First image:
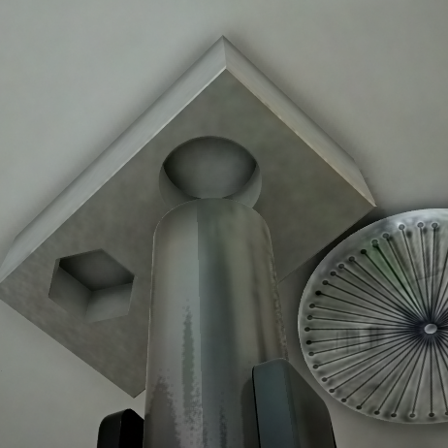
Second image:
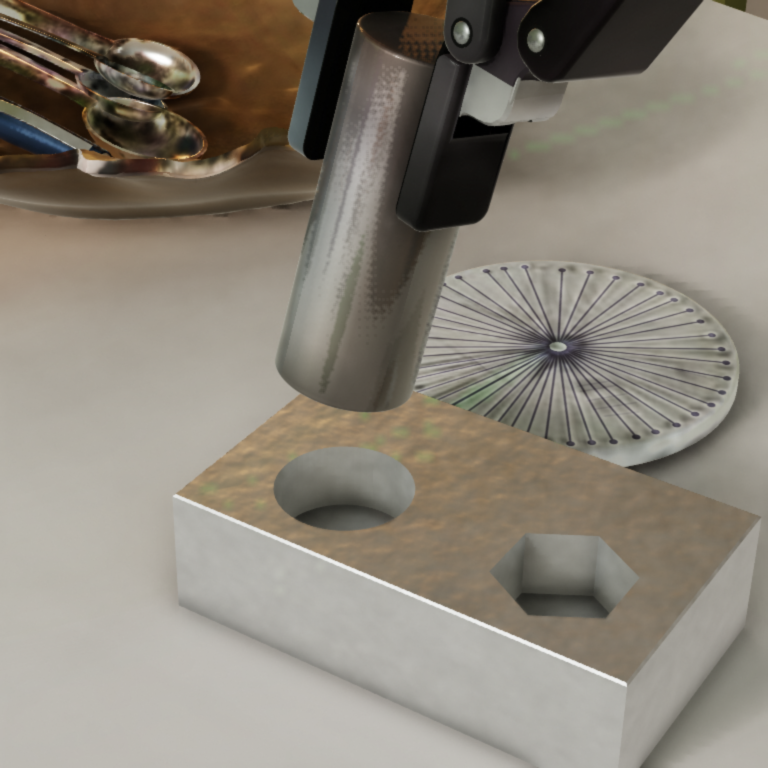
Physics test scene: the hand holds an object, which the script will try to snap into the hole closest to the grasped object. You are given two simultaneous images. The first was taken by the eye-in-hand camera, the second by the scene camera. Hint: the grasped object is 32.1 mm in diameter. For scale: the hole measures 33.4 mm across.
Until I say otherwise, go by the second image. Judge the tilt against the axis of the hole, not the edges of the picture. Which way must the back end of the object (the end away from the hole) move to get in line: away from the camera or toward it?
Toward it
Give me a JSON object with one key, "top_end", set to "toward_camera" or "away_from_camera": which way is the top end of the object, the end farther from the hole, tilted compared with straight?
{"top_end": "away_from_camera"}
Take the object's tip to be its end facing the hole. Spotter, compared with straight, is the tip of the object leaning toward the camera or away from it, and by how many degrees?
Toward the camera, 4°
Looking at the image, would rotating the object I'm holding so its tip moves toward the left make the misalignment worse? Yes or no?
Yes
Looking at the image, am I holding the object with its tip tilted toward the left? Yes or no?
Yes
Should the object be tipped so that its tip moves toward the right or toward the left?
Its tip should move toward the right.
